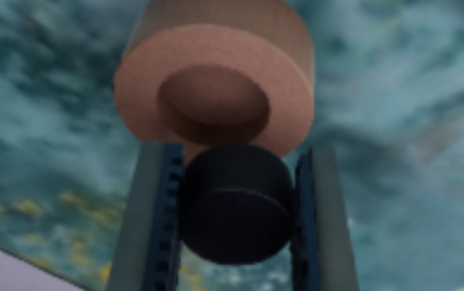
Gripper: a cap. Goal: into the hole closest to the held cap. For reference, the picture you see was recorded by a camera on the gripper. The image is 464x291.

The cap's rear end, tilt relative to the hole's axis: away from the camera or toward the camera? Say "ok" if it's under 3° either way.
Toward
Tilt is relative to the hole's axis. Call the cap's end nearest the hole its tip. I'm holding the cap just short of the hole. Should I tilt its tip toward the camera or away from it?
Toward the camera.
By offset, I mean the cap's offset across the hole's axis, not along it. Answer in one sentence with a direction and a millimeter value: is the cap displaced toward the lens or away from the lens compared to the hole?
It is displaced 5 mm away from the lens.
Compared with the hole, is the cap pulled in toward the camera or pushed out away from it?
Pushed out
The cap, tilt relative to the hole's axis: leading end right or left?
Left
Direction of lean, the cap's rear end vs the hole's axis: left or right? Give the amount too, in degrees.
4.0° right
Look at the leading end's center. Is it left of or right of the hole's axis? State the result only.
Right
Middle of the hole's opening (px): (213, 108)
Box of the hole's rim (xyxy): [156, 64, 270, 147]
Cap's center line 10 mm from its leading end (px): (236, 216)
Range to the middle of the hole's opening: 14.2 cm
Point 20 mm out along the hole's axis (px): (200, 169)
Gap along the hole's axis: 19 mm
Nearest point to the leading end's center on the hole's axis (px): (201, 166)
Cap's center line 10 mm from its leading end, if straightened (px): (232, 220)
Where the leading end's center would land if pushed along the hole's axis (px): (245, 126)
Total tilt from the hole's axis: 9.1°
